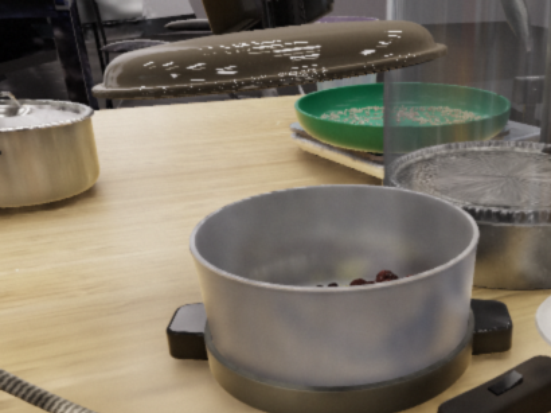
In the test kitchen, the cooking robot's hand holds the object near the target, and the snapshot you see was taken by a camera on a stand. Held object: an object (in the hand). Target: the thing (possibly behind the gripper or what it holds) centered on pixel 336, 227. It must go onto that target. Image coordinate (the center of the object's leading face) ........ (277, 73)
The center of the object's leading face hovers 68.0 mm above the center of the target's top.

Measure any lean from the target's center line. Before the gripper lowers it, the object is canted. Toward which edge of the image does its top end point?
Left

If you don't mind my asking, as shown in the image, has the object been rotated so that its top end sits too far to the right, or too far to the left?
Its top end sits 5° too far to the left.

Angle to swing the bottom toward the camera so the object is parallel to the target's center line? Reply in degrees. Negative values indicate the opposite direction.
-5

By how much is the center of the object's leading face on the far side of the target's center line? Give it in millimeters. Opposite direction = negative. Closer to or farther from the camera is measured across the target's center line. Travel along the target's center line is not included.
-24.6

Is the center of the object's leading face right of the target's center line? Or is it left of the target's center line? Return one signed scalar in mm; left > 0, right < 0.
18.4

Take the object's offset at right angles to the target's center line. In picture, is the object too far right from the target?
No

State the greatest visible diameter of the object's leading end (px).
355 px

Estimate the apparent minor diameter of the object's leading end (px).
25 px

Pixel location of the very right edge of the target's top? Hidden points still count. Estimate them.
(476, 219)

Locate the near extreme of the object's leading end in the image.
(269, 90)

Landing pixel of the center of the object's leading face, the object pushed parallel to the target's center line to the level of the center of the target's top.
(293, 251)

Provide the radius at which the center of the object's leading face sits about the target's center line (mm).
30.7 mm
